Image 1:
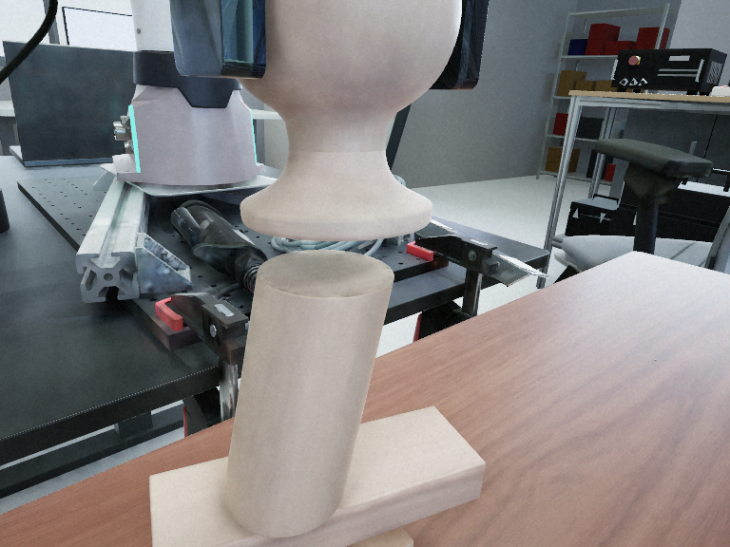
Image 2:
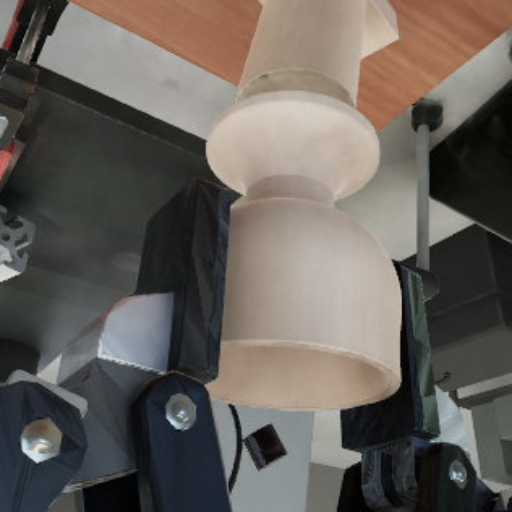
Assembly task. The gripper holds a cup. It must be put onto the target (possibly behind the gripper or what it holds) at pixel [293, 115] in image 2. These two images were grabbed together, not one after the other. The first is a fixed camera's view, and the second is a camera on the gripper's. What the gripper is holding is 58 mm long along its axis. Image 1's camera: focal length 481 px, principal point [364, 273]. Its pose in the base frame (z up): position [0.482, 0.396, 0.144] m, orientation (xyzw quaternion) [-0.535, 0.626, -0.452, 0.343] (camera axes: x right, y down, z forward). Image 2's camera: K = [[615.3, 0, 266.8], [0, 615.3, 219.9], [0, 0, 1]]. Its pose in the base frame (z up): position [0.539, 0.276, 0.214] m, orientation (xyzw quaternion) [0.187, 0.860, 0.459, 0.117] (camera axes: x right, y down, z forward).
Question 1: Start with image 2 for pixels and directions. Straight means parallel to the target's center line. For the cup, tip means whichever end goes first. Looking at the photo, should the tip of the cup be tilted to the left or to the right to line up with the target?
To the left.

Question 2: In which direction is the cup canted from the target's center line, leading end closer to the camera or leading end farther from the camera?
closer

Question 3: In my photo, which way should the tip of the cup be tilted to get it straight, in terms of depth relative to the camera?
Away from the camera

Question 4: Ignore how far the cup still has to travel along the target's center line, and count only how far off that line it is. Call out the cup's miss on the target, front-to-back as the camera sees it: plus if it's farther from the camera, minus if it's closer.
-2.2 mm

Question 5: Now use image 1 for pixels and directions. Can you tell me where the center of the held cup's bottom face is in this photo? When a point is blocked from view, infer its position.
[337, 220]

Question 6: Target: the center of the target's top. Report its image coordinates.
[326, 270]

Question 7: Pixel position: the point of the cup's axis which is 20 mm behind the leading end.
[336, 125]

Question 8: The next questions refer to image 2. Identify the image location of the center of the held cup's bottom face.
[292, 146]

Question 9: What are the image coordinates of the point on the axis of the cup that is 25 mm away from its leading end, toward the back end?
[288, 236]

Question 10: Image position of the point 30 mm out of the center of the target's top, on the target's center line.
[292, 212]

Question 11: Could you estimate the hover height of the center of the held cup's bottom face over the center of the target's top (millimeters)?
12.1

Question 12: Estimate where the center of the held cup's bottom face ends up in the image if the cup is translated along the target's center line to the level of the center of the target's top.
[293, 109]

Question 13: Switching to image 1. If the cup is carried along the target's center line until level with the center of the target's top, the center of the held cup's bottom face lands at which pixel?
[335, 271]

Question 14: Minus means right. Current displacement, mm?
-2.2 mm

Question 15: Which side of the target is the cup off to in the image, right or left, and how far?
Right, 2.2 mm

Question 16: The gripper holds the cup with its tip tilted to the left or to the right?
The tip is tilted to the right.

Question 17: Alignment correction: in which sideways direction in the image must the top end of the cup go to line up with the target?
Right
